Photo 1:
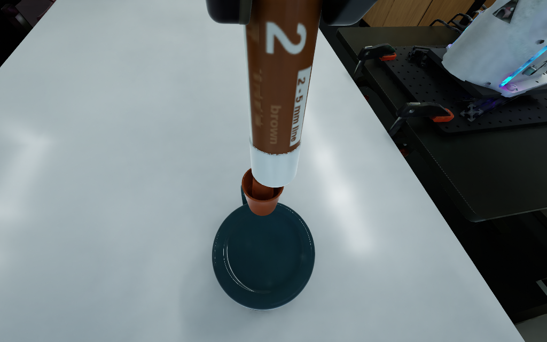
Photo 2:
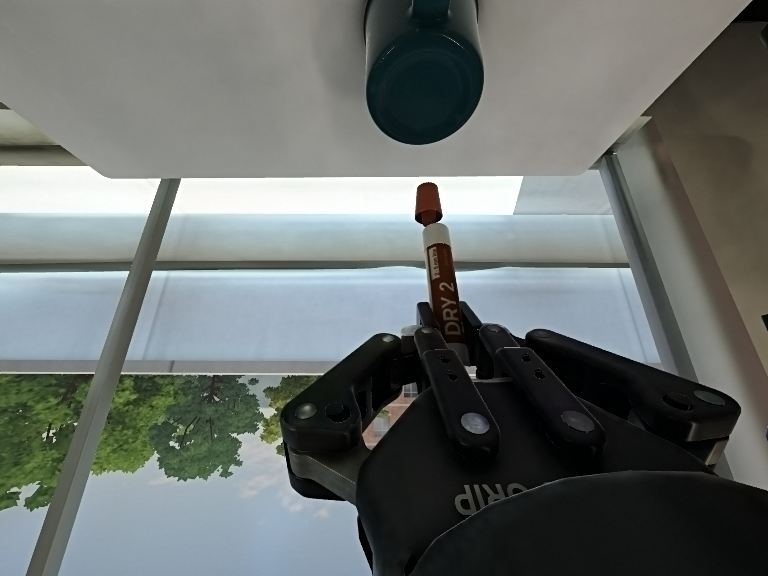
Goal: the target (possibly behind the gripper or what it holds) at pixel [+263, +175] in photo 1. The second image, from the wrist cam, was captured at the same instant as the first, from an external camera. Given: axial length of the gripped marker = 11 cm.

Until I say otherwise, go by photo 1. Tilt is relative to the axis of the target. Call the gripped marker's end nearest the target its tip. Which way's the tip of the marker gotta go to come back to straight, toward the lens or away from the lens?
Away
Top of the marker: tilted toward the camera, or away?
Away
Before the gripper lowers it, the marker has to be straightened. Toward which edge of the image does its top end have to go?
Right
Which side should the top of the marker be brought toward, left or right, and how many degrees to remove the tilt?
Right, 1.9°
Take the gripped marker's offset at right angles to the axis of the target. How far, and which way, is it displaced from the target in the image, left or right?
4 mm right
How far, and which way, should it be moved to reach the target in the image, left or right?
4 mm left
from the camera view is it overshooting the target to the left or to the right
to the right
